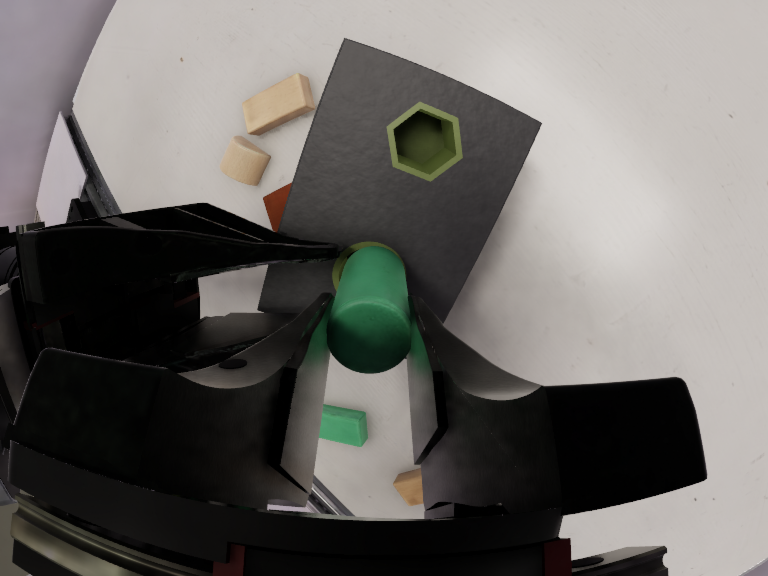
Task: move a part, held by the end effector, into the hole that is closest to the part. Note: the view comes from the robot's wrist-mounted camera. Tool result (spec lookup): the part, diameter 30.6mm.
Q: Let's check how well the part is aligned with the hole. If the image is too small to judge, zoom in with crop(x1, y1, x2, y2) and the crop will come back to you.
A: crop(270, 160, 500, 390)
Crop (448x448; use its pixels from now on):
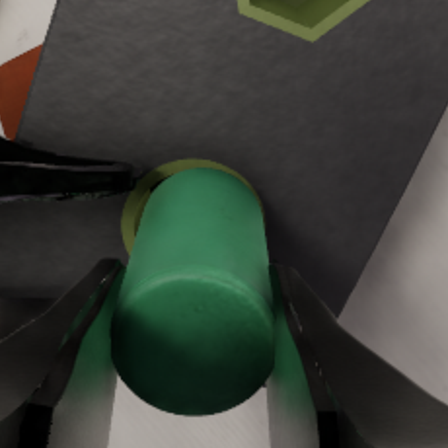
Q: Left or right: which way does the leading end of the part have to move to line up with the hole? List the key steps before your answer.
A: Leading end at (202, 224), hole at (193, 228)
Gap along the axis ≈ 5.4 mm
Pushed straight in, it lands at (203, 215)
Its miss has a component of 8.8 px right
Scale that way ≈ 3.88 px/mm
Offset = 8.8 / 3.88 = 2.3 mm
Answer: left
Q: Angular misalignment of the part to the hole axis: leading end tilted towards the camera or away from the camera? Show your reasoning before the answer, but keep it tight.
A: Leading end at (202, 224)
50 mm back along its center line: (195, 317)
If it were straight, that would be at (195, 334)
The difference has a component of 16.1 px towards the camera
At about 4.44 px/mm, that's 16.1 / 4.44 = 3.6 mm
Its back end leans asin(3.6 / 50) = 4° that way, so its leading end points away from the camera
Answer: away
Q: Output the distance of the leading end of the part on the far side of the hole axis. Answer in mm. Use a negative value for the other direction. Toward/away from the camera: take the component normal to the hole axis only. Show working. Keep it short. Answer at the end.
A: Leading end at (202, 224), hole at (193, 228)
Gap along the axis ≈ 5.4 mm
Pushed straight in, it lands at (203, 215)
Its miss has a component of 13.1 px towards the camera
Scale that way ≈ 3.53 px/mm
Offset = 13.1 / 3.53 = 3.7 mm
Answer: -3.7
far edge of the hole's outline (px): (189, 281)
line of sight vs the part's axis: 21 degrees
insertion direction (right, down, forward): [0.00, -0.45, 0.89]
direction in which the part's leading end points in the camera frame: [0.00, -0.38, 0.92]
